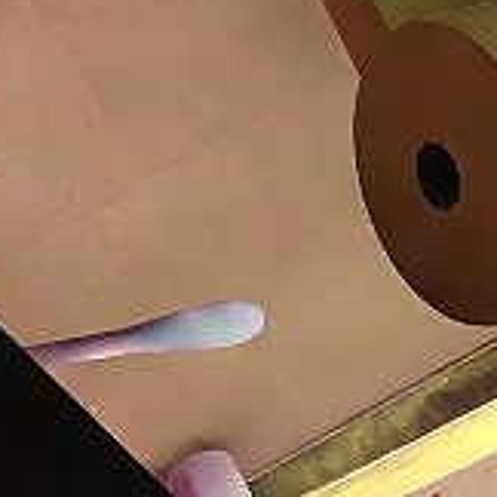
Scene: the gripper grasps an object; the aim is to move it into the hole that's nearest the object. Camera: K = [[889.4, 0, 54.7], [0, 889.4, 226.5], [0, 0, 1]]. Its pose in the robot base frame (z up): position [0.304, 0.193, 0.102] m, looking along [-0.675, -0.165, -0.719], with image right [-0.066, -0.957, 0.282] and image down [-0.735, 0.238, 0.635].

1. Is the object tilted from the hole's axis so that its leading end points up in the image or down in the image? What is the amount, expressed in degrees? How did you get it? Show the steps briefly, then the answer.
Leading end at x=265, y=315
20 mm back along its center line: x=52, y=353
If it were straight, that would be at x=58, y=372
The difference has a component of 18.5 px up in the image
At about 11.17 px/mm, that's 18.5 / 11.17 = 1.7 mm
Its rear end leans asin(1.7 / 20) = 5° that way, so its leading end points down in the image
=> Down, 5 deg
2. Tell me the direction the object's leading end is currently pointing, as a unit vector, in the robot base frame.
[0.07, -0.98, 0.17]
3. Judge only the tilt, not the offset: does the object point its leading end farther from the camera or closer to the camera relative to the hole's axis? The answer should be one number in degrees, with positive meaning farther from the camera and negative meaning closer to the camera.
-9
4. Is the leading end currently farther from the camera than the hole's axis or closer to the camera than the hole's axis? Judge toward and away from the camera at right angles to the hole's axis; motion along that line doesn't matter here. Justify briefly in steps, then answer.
Leading end at x=265, y=315, hole at x=437, y=176
Gap along the axis ≈ 15.1 mm
Pushed straight in, it lands at x=411, y=274
Its miss has a component of 54.3 px farther from the camera
Scale that way ≈ 6.16 px/mm
Offset = 54.3 / 6.16 = 8.8 mm
=> Farther
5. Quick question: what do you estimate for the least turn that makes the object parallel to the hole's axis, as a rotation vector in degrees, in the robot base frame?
[10, 0, -4]
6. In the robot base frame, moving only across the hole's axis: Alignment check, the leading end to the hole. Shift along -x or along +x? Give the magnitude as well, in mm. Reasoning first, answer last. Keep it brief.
Move down in the image ≈ -7.9 mm, along [-0.65, 0.00, 0.76]
Move farther from the camera ≈ -8.8 mm, along [-0.76, 0.00, -0.65]
x: -7.9 × -0.65 + -8.8 × -0.76 = 11.8 mm
=> +x, 11.8 mm
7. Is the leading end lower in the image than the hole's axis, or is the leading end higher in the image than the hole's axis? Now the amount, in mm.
Lower, 7.9 mm
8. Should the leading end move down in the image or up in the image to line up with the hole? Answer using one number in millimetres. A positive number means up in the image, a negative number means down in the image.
+7.9
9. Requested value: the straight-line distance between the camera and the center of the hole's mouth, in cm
8.4 cm
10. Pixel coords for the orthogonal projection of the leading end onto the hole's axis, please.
x=277, y=217
